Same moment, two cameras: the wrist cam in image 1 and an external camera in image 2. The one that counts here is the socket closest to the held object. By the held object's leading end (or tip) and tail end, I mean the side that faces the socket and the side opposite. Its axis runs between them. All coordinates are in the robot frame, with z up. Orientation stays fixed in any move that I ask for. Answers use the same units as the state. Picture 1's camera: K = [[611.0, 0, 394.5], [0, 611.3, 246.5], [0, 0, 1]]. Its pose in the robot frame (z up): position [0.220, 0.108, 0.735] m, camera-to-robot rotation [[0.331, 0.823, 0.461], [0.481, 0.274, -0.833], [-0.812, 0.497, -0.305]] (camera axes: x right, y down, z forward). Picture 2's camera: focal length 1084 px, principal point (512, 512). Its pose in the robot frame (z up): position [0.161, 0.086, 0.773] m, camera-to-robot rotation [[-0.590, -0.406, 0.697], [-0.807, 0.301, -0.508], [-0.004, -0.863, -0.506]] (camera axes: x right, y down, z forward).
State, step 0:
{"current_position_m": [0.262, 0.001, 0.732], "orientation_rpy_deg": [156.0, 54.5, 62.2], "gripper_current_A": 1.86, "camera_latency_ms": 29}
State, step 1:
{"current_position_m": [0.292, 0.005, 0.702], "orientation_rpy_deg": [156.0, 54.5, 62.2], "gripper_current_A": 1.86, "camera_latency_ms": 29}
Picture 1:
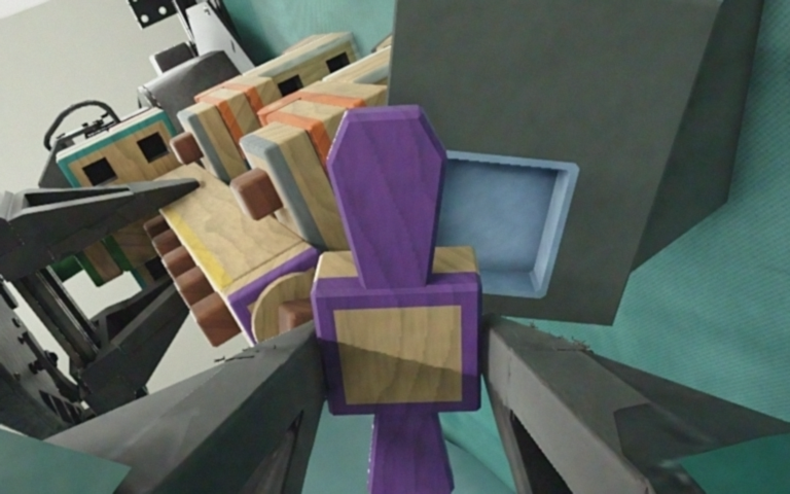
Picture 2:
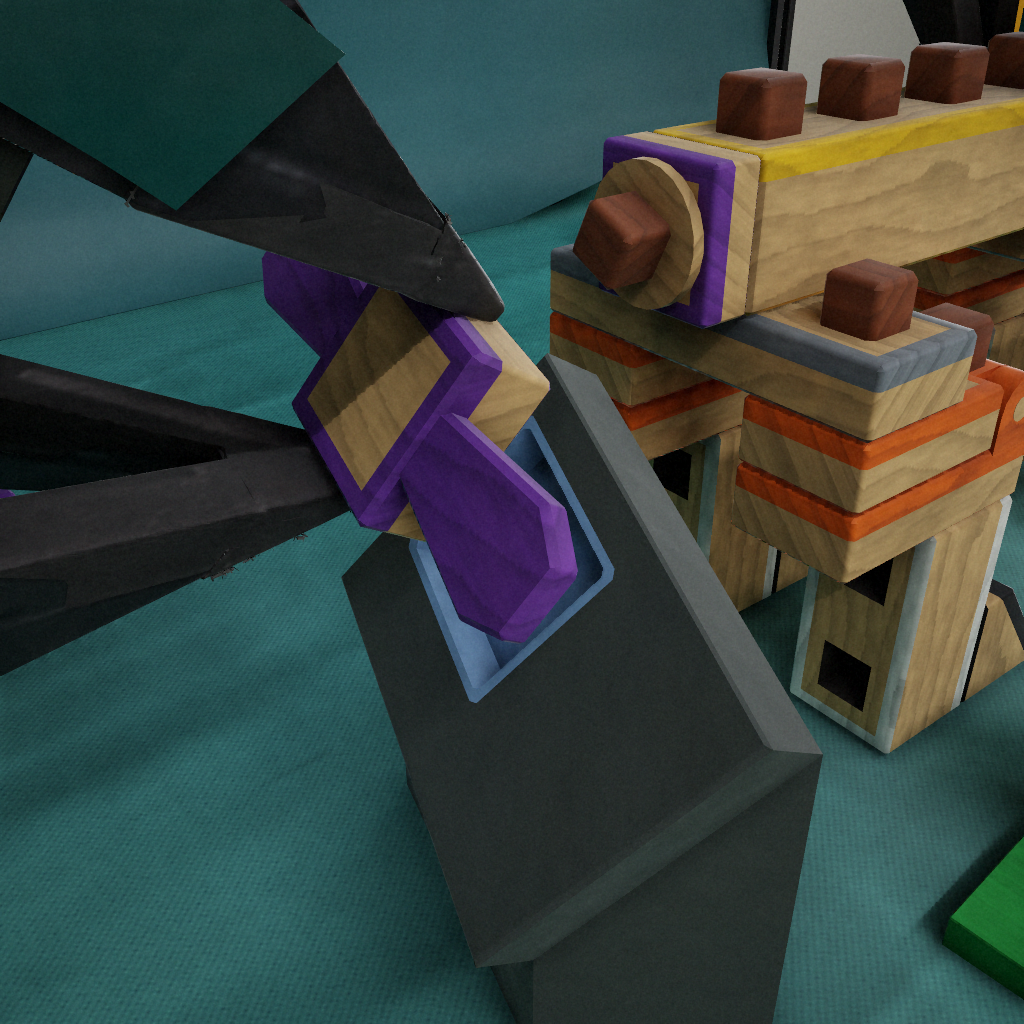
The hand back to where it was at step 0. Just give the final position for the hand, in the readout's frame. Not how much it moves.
[0.262, 0.001, 0.732]
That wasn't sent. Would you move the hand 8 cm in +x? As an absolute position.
[0.372, 0.005, 0.702]
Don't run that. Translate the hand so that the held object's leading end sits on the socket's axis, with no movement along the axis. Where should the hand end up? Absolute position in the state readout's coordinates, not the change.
[0.292, 0.016, 0.684]
